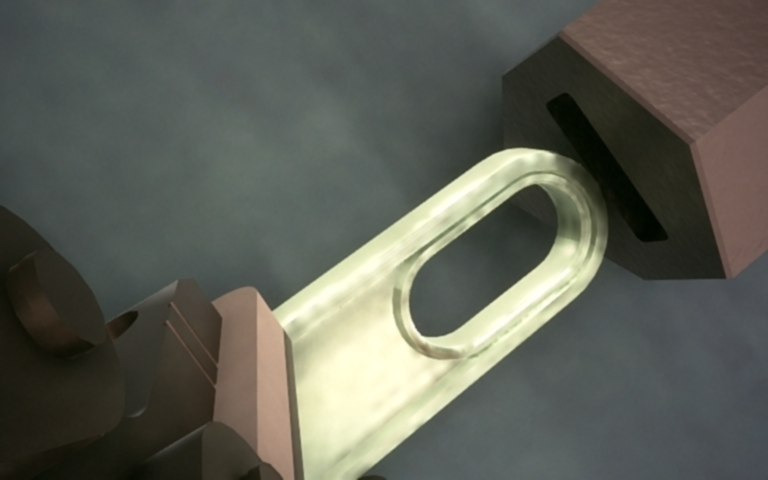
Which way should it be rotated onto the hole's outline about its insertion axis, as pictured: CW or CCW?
CCW
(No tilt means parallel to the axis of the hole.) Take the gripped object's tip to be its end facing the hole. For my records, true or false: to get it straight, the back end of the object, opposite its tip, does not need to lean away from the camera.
False
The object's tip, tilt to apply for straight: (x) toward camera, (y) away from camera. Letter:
x
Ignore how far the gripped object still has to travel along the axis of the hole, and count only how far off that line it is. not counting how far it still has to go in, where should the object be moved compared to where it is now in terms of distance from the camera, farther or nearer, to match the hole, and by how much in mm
nearer, 6 mm
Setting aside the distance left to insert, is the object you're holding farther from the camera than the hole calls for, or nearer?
Farther
